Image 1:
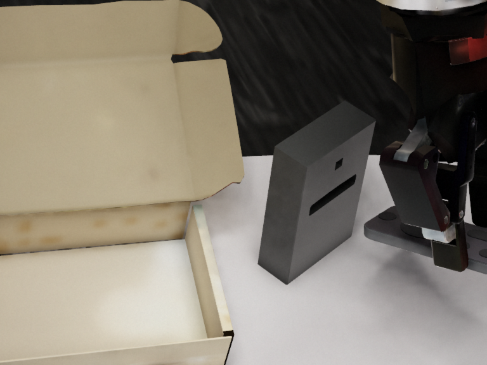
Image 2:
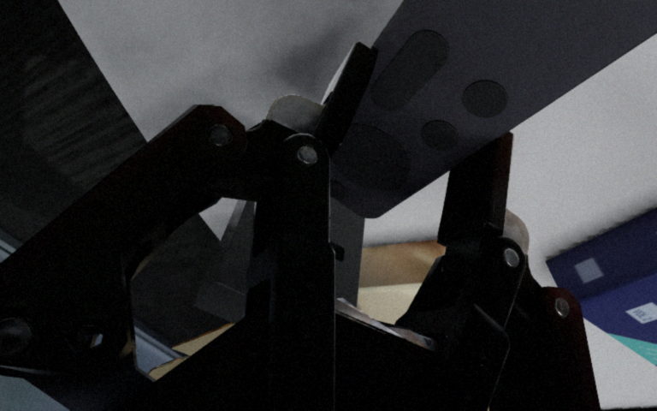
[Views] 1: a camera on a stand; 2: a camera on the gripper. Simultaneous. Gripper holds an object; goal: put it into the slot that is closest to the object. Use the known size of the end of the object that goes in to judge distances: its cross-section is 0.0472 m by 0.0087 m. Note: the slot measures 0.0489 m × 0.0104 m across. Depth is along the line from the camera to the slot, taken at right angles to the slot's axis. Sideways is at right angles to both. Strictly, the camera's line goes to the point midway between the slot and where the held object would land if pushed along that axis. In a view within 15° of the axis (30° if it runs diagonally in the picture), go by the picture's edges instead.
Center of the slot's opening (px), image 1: [333, 194]
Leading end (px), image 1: [377, 219]
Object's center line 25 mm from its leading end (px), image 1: [409, 228]
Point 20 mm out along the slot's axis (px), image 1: [356, 209]
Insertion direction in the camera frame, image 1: [-0.73, -0.51, 0.46]
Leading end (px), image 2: [332, 190]
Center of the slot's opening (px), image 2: [306, 236]
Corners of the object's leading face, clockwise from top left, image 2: [303, 160], [368, 207], [361, 220], [295, 172]
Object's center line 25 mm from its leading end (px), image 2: [357, 166]
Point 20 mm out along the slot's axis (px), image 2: [327, 216]
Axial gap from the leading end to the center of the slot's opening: 33.6 mm
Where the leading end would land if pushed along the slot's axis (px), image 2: [296, 226]
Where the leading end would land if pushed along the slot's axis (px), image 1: [338, 193]

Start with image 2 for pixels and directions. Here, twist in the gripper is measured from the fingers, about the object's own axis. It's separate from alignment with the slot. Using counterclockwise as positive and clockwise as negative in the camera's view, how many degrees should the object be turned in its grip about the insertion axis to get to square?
+11°

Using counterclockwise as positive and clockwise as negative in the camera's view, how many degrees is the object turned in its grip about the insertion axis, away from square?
-11°

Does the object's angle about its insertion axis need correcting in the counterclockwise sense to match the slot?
Yes.

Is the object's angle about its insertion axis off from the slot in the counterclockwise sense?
No.

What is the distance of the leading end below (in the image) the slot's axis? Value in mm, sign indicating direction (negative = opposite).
-7.0

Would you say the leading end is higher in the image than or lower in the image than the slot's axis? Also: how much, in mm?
7.0 mm higher

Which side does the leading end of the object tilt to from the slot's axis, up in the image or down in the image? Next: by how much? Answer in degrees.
1 degree up

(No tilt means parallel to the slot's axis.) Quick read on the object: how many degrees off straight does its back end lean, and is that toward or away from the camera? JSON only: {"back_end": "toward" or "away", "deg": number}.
{"back_end": "toward", "deg": 17}

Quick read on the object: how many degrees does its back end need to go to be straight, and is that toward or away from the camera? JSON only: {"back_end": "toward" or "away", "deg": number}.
{"back_end": "away", "deg": 17}

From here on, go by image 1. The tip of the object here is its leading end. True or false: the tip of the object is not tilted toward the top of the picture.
True

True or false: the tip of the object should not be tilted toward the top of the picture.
False
